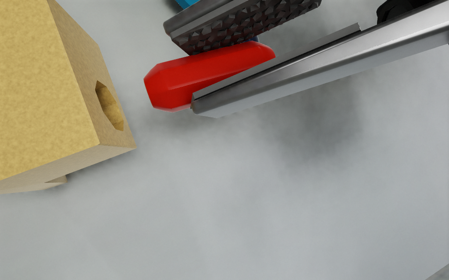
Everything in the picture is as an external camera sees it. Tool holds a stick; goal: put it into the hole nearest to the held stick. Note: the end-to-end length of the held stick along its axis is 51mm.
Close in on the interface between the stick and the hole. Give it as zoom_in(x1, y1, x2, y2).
zoom_in(70, 0, 320, 250)
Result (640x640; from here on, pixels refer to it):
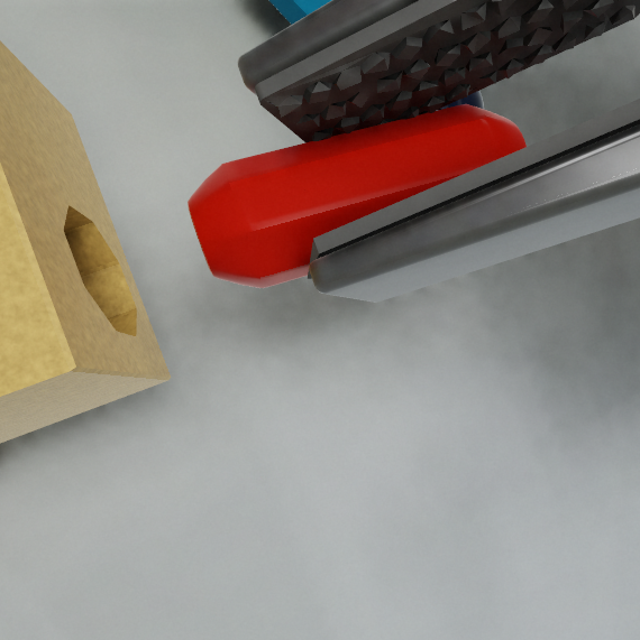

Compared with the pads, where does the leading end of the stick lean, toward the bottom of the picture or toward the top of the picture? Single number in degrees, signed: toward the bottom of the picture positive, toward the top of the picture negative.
0

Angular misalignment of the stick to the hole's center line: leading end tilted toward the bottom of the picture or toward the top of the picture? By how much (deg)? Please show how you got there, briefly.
Leading end at [199, 240]
30 mm back along its center line: [394, 187]
If it were straight, that would be at [394, 172]
The difference has a component of 14.5 px toward the bottom of the picture
At about 6.88 px/mm, that's 14.5 / 6.88 = 2.1 mm
Its tail end leans asin(2.1 / 30) = 4° that way, so its leading end points toward the top of the picture
Final answer: up, 4 degrees

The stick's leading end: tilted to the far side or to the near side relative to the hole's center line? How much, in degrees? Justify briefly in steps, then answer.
If it were straight, the stick would be seen about 83° from end-on
It's seen about 88° from end-on
Its tail end leans 88 - 83 = 5° to the far side, so its leading end points to the near side
Final answer: near side, 5 degrees

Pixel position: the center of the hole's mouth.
[104, 273]

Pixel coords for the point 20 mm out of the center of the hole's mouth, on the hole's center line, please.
[239, 226]

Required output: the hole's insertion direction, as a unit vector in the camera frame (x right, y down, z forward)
[-0.93, 0.36, -0.10]

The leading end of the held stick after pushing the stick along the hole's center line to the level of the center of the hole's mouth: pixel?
[103, 273]
